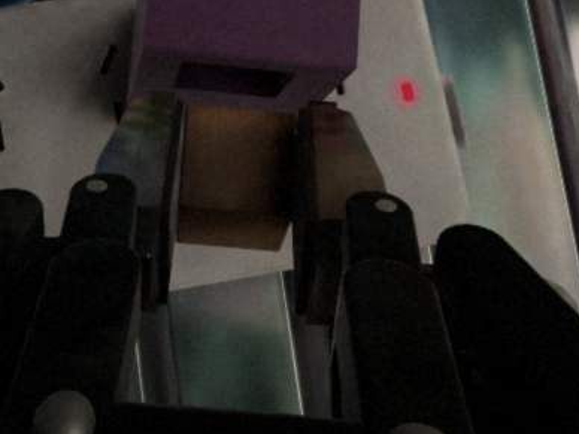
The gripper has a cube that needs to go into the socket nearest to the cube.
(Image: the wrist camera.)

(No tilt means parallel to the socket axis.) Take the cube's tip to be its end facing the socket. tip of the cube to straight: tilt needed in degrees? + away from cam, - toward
-13°

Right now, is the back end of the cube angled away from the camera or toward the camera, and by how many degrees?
Toward the camera, 13 degrees

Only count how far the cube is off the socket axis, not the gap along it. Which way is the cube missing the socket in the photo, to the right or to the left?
It's missing it to the right.

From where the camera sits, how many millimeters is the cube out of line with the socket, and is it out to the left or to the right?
2 mm, to the right

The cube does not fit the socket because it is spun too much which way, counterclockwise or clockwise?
counterclockwise

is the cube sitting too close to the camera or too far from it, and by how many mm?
too close to the camera, 4 mm

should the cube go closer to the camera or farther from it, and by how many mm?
farther from the camera, 4 mm

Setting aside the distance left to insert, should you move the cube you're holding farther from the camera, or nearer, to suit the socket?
Farther
